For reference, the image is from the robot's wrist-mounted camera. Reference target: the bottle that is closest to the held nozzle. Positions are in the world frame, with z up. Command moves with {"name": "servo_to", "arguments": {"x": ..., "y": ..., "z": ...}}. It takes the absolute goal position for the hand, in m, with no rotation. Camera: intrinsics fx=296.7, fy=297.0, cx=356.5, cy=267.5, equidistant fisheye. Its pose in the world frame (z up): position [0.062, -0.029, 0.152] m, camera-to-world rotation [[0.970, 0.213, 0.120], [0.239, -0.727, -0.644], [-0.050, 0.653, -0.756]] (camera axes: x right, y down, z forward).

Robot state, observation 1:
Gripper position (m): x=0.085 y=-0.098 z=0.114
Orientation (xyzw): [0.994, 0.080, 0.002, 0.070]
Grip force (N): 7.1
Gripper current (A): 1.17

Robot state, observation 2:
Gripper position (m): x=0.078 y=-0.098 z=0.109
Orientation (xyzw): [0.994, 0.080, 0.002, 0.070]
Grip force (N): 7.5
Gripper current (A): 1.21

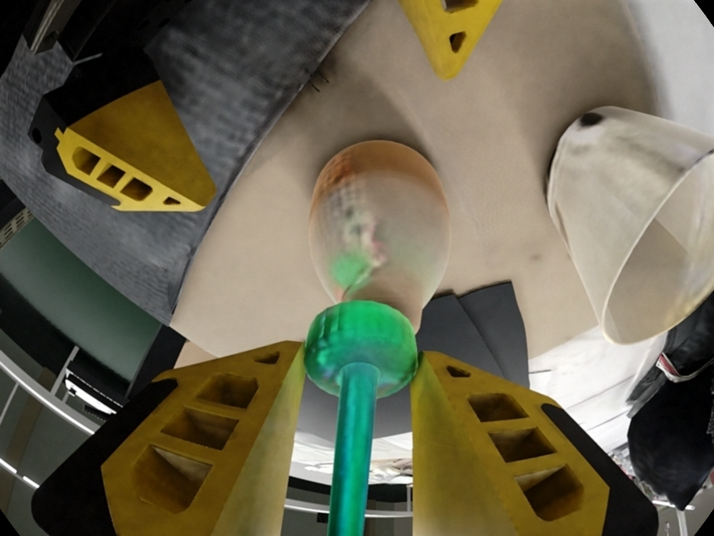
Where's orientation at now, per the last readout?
[0.994, 0.080, 0.002, 0.070]
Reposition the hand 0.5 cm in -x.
{"name": "servo_to", "arguments": {"x": 0.073, "y": -0.098, "z": 0.109}}
